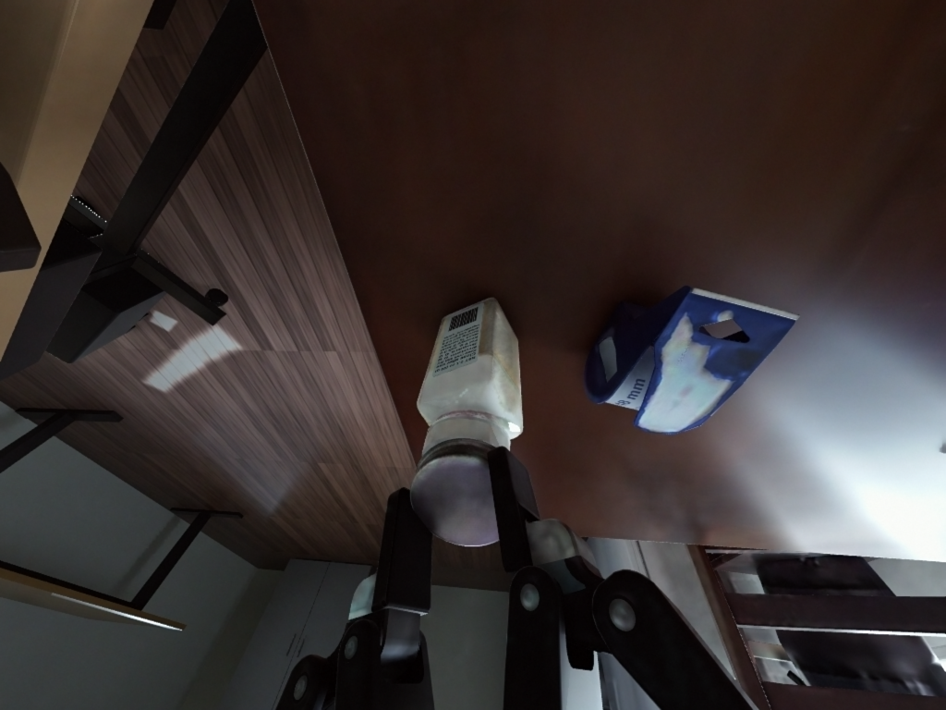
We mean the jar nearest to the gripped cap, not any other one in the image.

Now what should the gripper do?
Swing the gripped cap's tail end 6 degrees right and 21 degrees farther from the camera, pivoting on its leading end. Move the gripped cap 2.1 mm left. Then slide it straight on.
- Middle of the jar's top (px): [465, 463]
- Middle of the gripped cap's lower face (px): [468, 484]
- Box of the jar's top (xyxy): [421, 436, 509, 485]
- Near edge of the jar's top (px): [467, 436]
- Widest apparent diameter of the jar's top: 88 px
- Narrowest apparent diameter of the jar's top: 48 px
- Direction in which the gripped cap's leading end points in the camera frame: [0.15, -0.30, 0.94]
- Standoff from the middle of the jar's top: 9.2 mm
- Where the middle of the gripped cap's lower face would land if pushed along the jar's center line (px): [470, 463]
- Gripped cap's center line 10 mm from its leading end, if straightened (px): [465, 509]
